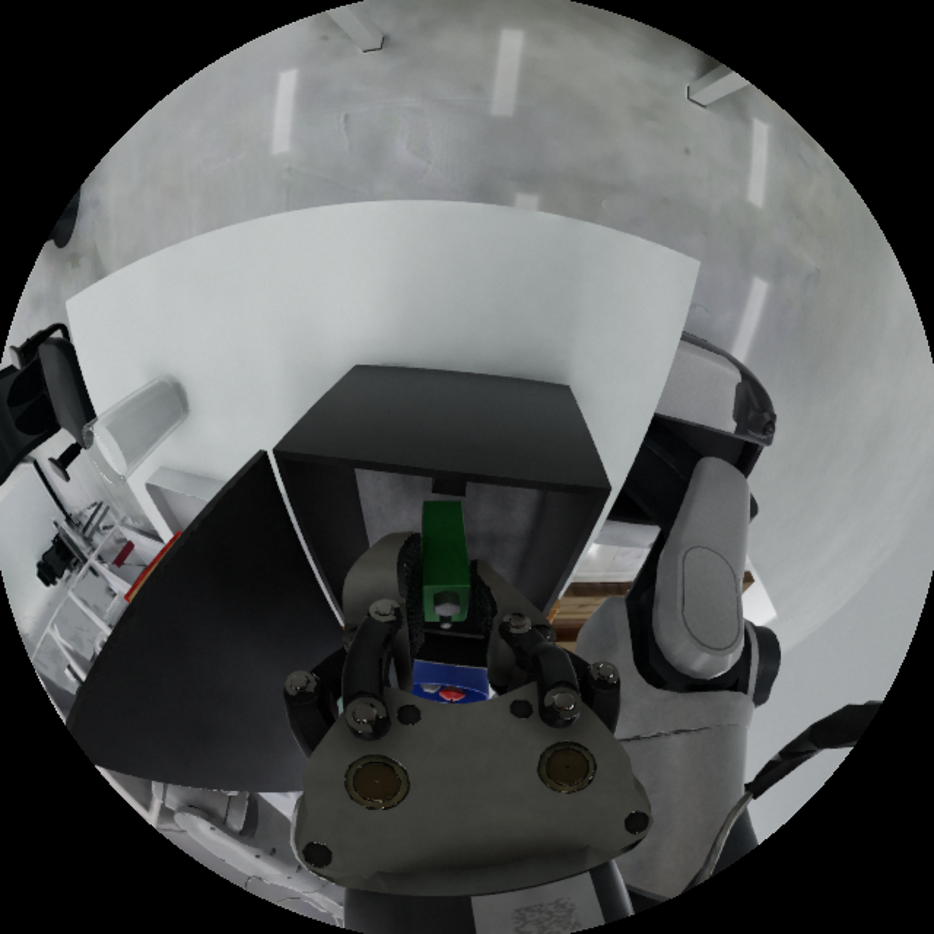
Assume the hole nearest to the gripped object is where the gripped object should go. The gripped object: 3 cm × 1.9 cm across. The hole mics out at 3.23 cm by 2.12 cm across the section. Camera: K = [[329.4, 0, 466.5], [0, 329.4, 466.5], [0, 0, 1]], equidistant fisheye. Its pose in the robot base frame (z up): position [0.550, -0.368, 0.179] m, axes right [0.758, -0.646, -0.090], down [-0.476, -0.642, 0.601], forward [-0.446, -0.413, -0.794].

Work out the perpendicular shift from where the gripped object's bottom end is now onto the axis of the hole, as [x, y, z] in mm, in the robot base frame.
[0.8, 1.7, 0.0]

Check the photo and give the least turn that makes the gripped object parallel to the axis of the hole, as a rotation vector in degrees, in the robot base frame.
[-6, -9, 0]

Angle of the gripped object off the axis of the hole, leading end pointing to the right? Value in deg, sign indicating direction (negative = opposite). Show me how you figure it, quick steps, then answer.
Leading end at (441, 521)
50 mm back along its center line: (445, 606)
If it were straight, that would be at (424, 607)
The difference has a component of 20.8 px to the right
At about 2.44 px/mm, that's 20.8 / 2.44 = 8.5 mm
Its rear end leans asin(8.5 / 50) = 10° that way, so its leading end points to the left
Final answer: -10

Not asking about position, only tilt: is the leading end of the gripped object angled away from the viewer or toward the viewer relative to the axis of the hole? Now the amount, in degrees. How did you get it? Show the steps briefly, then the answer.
If it were straight, the gripped object would be seen about 47° from end-on
It's seen about 45° from end-on
Its rear end leans 47 - 45 = 2° toward the viewer, so its leading end points away from the viewer
Final answer: Away, 2°
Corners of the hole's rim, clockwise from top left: (432, 450), (469, 454), (465, 497), (431, 493)
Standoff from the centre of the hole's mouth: 35.8 mm
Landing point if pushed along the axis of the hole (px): (450, 477)
